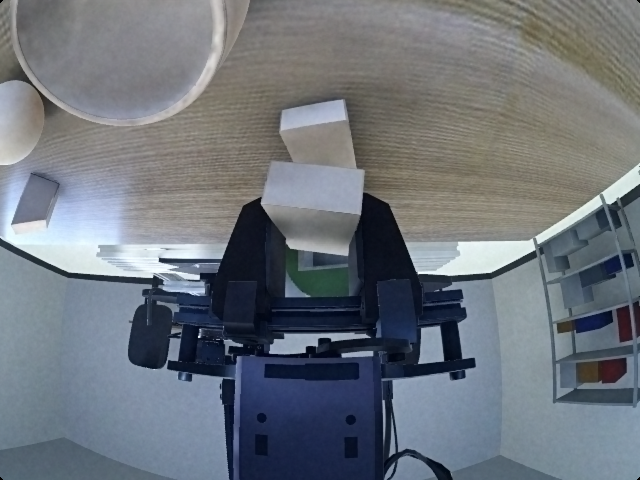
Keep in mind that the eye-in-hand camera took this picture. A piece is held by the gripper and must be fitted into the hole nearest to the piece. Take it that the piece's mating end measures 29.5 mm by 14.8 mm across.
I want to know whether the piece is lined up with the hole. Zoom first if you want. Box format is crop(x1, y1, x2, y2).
crop(210, 70, 410, 270)
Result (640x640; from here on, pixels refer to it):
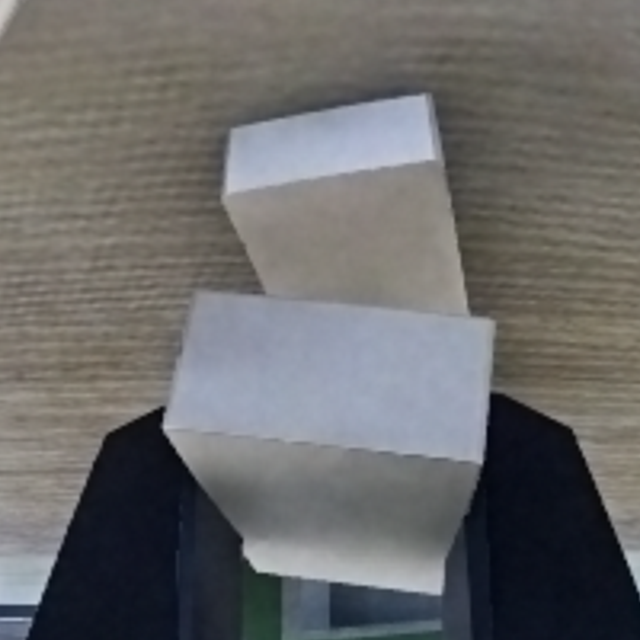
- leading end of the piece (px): (355, 537)
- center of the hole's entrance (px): (385, 579)
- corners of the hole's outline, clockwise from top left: (301, 545), (468, 527), (475, 615), (302, 631)
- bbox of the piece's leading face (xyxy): [255, 482, 454, 595]
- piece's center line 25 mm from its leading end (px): (347, 488)
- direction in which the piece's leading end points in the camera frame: [0.05, 0.25, 0.97]
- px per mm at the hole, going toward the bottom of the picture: 5.3
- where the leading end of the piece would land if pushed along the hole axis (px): (382, 580)
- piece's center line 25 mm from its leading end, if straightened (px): (310, 469)

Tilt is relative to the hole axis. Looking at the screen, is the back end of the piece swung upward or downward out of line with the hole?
downward

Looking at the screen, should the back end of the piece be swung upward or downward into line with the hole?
upward

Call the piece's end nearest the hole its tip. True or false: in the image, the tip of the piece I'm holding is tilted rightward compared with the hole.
False

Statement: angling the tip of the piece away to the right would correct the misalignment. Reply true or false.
true

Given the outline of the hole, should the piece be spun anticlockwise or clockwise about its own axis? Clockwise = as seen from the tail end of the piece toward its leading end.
anticlockwise

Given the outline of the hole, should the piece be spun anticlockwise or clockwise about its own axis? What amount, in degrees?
10.2° anticlockwise

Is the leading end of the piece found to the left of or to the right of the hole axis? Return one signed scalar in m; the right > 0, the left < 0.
0.000

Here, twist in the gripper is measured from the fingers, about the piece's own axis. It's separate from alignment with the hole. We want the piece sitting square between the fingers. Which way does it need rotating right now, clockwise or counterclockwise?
It needs rotating counterclockwise, by 8.9°.

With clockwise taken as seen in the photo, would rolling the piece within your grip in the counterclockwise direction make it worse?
No
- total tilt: 12.8°
